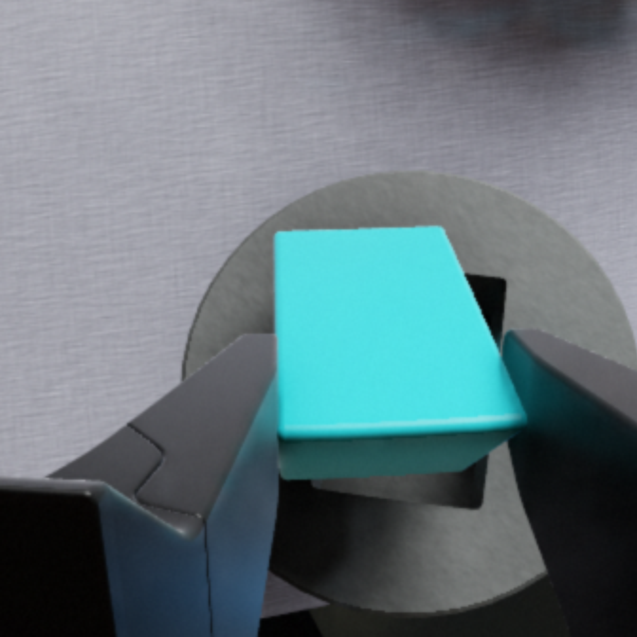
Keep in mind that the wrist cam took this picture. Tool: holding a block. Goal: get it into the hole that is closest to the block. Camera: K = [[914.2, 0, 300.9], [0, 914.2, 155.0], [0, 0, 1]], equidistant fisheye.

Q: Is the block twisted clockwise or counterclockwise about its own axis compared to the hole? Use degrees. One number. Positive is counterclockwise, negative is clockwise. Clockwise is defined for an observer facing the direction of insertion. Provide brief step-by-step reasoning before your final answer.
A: Across its leading end, its midline runs from [276, 353] to [454, 346]
Matched to the hole, that would run from [278, 336] to [454, 363]
So it's rolled about 12° counterclockwise
Final answer: 12
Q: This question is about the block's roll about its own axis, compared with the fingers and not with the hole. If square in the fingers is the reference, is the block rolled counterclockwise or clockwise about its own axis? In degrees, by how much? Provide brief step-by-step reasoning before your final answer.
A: Across its leading end, its midline runs from [276, 353] to [454, 346]
Square in the fingers, that would run from [276, 351] to [454, 348]
So it's rolled about 1° counterclockwise
Final answer: Counterclockwise, 1°
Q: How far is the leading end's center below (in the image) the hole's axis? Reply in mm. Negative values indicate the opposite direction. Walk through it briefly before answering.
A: Leading end at [366, 350], hole at [413, 381]
Gap along the axis ≈ 14.6 mm
Pushed straight in, it lands at [367, 371]
Its miss has a component of 11.3 px up in the image
Scale that way ≈ 5.57 px/mm
Offset = 11.3 / 5.57 = 2.0 mm
Final answer: -2.0
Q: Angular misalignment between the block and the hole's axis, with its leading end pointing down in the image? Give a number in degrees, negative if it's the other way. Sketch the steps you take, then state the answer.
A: Leading end at [366, 350]
30 mm back along its center line: [384, 288]
If it were straight, that would be at [364, 291]
The difference has a component of 2.4 px up in the image
At about 7.38 px/mm, that's 2.4 / 7.38 = 0.3 mm
Its rear end leans asin(0.3 / 30) = 1° that way, so its leading end points down in the image
Final answer: 1
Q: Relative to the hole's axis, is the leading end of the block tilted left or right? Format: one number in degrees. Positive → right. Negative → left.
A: -5
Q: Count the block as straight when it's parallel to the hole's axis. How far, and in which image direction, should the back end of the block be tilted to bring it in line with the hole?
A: 5° to the left
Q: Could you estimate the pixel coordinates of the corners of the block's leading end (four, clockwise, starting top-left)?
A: [273, 234], [442, 229], [465, 471], [280, 481]
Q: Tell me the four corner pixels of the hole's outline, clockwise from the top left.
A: [348, 258], [507, 278], [481, 510], [310, 487]
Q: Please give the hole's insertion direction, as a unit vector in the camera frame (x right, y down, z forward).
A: [0.07, 0.45, 0.89]
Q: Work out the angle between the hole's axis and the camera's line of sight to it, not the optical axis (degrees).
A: 13°
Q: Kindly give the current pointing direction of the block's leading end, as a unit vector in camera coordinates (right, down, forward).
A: [-0.01, 0.46, 0.89]
